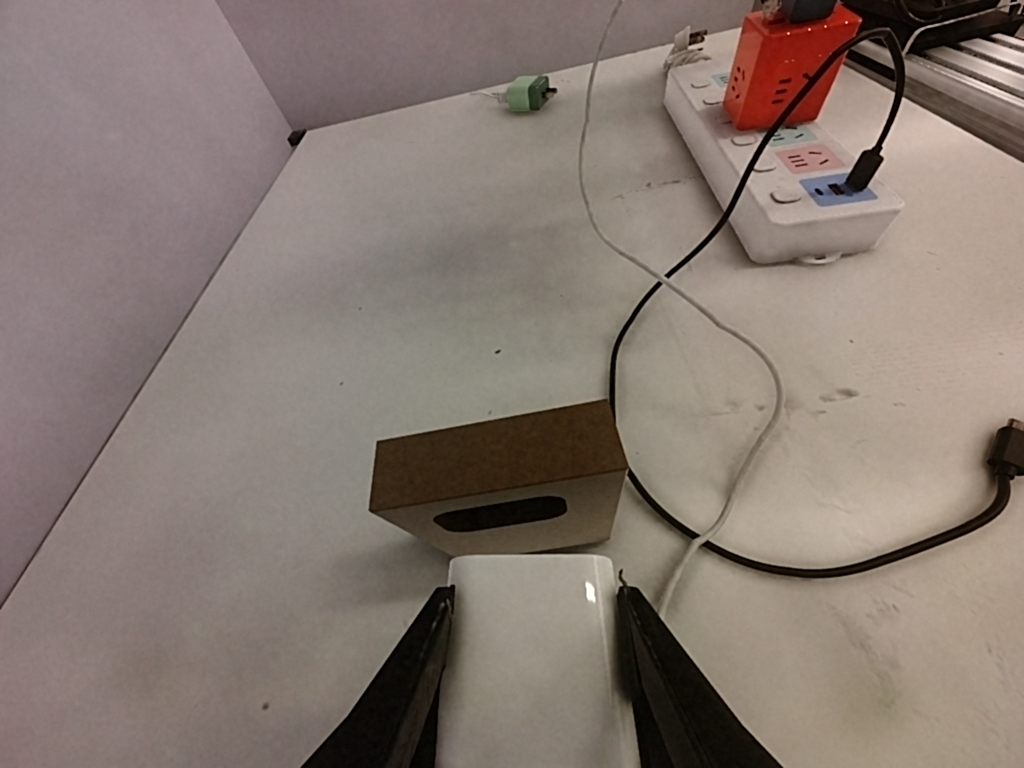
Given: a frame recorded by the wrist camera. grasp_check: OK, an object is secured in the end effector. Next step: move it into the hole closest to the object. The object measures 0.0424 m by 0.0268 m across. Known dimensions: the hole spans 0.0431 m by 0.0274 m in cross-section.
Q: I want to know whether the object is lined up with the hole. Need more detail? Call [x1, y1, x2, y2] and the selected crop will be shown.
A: [370, 328, 810, 768]
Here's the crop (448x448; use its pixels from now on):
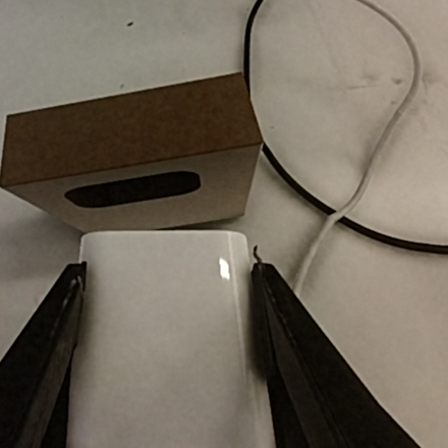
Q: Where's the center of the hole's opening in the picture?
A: [134, 191]
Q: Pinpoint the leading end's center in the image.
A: [163, 242]
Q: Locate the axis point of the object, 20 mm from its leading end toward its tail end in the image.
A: [165, 334]
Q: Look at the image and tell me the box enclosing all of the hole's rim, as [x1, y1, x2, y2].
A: [64, 171, 200, 207]
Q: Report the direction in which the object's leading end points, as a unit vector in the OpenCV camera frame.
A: [0.01, -0.79, 0.61]
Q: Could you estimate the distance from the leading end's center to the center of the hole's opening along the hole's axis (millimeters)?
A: 17.6
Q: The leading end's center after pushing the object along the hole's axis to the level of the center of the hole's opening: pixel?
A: [155, 177]
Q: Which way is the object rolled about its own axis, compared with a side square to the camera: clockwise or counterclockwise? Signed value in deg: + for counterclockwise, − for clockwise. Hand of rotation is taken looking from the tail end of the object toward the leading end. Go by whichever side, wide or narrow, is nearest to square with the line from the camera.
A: 3
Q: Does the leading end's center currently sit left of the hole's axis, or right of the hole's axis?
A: right
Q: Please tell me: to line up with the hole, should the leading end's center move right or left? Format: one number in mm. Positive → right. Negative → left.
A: -6.9
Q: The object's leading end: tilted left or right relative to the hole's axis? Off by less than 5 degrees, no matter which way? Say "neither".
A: right
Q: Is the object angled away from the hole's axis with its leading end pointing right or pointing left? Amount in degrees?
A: 7 degrees right
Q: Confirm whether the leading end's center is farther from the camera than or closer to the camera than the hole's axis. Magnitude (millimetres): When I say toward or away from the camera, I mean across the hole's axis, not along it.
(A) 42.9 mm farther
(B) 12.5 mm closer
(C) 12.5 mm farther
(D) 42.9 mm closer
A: B
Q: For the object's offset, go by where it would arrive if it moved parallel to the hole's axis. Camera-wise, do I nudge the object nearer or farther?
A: farther
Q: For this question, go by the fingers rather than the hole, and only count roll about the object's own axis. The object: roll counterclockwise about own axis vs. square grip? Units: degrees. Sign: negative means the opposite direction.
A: 4
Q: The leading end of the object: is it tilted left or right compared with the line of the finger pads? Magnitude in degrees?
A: 0 degrees
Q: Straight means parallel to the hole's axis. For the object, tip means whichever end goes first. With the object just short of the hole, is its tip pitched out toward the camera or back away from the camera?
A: Back away from the camera
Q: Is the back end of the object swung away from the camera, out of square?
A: No
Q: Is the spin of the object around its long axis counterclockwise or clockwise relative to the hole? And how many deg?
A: 4 degrees clockwise
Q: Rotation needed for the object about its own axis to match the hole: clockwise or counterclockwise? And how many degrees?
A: 4 degrees counterclockwise
